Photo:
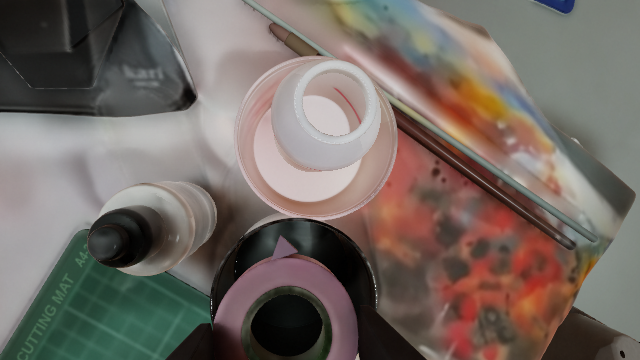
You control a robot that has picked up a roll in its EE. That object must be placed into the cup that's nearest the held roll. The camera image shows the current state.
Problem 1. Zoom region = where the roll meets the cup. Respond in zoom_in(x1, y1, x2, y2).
zoom_in(100, 10, 450, 360)
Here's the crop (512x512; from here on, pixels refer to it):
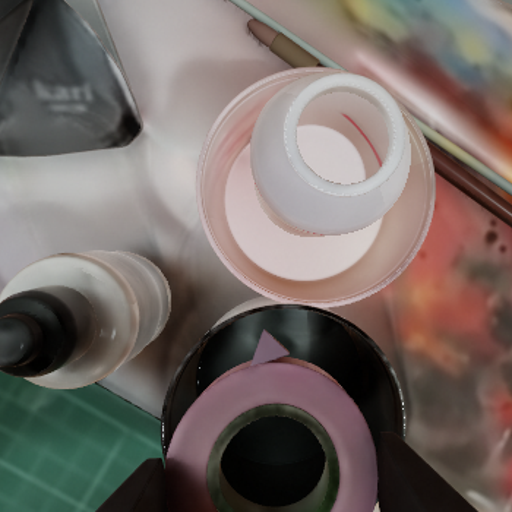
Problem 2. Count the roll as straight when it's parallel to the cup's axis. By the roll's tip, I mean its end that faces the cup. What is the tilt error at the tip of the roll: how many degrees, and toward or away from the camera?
10° away from the camera
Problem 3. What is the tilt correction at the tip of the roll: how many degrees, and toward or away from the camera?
10° toward the camera
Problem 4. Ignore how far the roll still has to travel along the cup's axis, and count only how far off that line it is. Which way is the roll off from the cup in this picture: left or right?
left
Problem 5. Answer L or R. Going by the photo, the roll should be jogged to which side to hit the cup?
R
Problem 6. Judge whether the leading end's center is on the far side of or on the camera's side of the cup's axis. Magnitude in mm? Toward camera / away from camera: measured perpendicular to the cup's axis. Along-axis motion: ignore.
1.7 mm to the camera's side
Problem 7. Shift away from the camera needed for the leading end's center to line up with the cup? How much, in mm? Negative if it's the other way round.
+1.7
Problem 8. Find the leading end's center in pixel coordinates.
[273, 451]
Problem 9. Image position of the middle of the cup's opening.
[286, 427]
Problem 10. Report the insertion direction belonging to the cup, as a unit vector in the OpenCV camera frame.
[-0.10, 0.00, 0.99]
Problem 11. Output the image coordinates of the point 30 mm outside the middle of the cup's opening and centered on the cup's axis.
[291, 472]
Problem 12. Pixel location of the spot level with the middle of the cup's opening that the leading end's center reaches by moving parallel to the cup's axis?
[271, 422]
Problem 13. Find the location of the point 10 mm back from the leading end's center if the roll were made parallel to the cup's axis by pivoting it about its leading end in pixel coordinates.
[274, 468]
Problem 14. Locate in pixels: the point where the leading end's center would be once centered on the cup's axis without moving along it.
[289, 456]
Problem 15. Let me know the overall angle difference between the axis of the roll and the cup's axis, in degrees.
10
